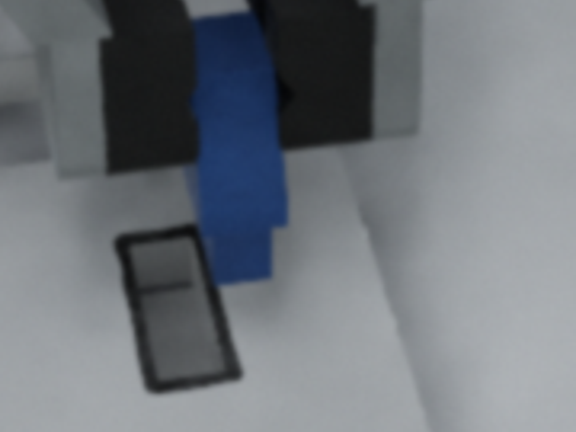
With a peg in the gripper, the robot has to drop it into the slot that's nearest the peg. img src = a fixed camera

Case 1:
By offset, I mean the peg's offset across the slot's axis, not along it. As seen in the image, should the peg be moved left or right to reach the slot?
Left
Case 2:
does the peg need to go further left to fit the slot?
yes
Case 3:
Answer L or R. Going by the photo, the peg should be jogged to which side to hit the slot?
L
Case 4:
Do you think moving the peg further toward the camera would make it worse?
No
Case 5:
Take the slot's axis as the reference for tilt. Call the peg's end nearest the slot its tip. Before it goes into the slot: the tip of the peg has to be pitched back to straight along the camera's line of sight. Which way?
Away from the lens
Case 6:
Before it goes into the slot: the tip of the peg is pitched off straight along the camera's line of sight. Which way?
Toward the lens
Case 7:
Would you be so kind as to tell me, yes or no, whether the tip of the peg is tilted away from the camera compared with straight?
No
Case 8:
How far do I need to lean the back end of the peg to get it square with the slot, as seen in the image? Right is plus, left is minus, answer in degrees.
2°
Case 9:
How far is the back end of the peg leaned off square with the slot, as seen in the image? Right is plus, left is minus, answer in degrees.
-2°
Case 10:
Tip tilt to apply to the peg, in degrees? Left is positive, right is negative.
+2°
